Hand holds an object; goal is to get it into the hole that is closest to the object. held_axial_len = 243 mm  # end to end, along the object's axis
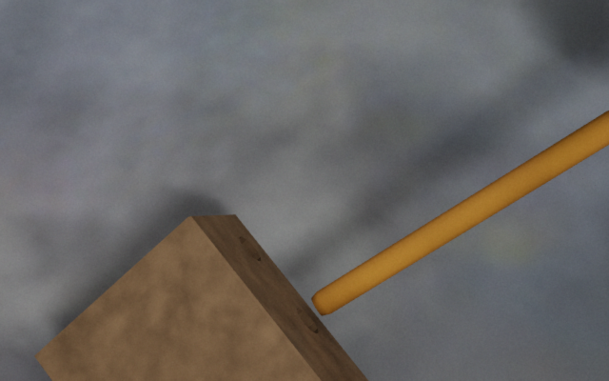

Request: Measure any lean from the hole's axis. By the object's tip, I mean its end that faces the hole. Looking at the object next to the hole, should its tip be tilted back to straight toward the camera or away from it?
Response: Its tip should be tilted back away from the camera.
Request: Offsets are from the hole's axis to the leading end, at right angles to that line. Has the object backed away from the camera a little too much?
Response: Yes
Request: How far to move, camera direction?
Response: 3.4 mm toward the camera.
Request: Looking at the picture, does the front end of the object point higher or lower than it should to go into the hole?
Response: higher
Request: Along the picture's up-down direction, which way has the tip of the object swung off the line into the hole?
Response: Upward
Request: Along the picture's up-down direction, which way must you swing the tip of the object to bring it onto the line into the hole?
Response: Downward
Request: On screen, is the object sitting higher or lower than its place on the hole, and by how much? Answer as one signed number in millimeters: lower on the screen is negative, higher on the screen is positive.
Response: +1.1 mm
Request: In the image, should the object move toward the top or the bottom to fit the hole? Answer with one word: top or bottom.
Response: bottom
